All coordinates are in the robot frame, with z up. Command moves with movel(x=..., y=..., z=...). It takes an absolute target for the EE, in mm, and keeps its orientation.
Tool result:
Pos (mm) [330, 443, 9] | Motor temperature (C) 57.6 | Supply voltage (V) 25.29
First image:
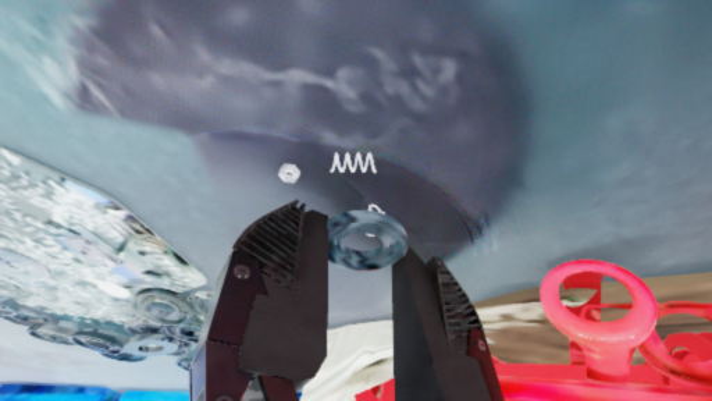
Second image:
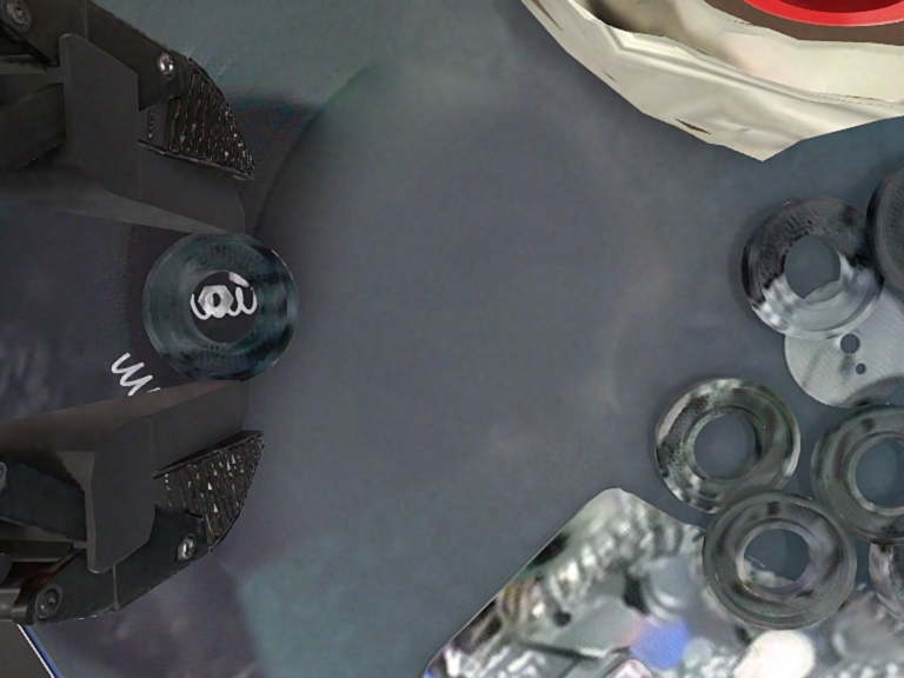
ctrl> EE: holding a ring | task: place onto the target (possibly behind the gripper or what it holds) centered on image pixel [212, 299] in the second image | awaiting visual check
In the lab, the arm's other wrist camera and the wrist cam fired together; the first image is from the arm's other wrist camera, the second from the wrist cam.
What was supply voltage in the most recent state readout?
25.29 V
